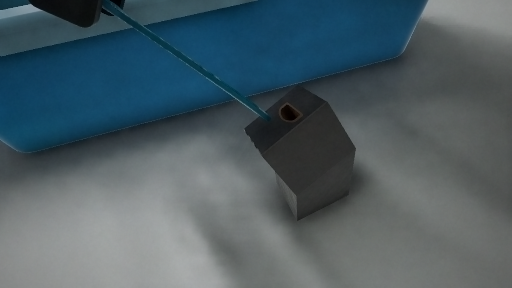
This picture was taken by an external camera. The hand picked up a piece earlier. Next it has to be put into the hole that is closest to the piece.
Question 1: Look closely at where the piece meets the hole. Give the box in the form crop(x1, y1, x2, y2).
crop(150, 20, 310, 180)
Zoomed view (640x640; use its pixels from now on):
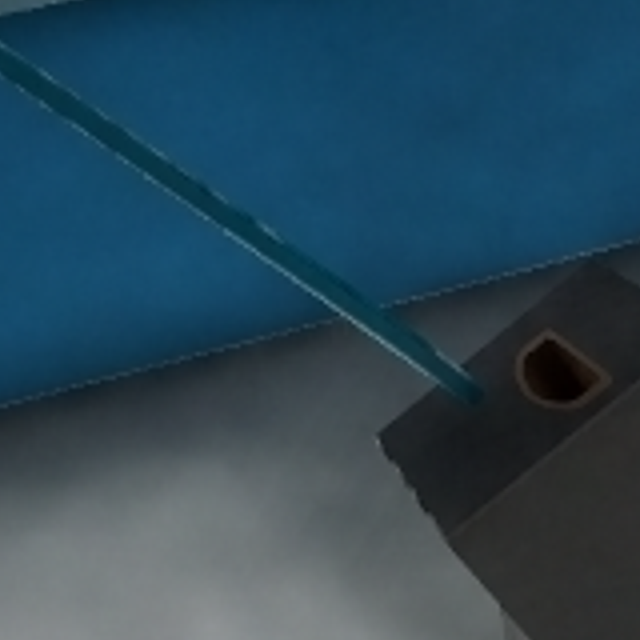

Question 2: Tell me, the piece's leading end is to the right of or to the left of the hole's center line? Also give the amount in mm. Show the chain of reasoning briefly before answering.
Leading end at (479, 396), hole at (553, 374)
Gap along the axis ≈ 2.6 mm
Pushed straight in, it lands at (490, 412)
Its miss has a component of 72.7 px left
Scale that way ≈ 8.57 px/mm
Offset = 72.7 / 8.57 = 8.5 mm
=> 8.5 mm left

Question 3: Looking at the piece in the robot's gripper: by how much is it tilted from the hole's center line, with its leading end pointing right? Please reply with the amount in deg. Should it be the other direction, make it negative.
19

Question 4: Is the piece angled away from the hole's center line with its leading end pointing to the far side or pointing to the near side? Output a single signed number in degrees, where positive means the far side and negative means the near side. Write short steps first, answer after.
If it were straight, the piece would be seen about 62° from end-on
It's seen about 71° from end-on
Its rear end leans 71 - 62 = 9° to the far side, so its leading end points to the near side
=> -9
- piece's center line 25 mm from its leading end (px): (299, 280)
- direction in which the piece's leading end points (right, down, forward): [0.81, 0.49, 0.33]
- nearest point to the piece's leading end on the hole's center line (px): (541, 358)
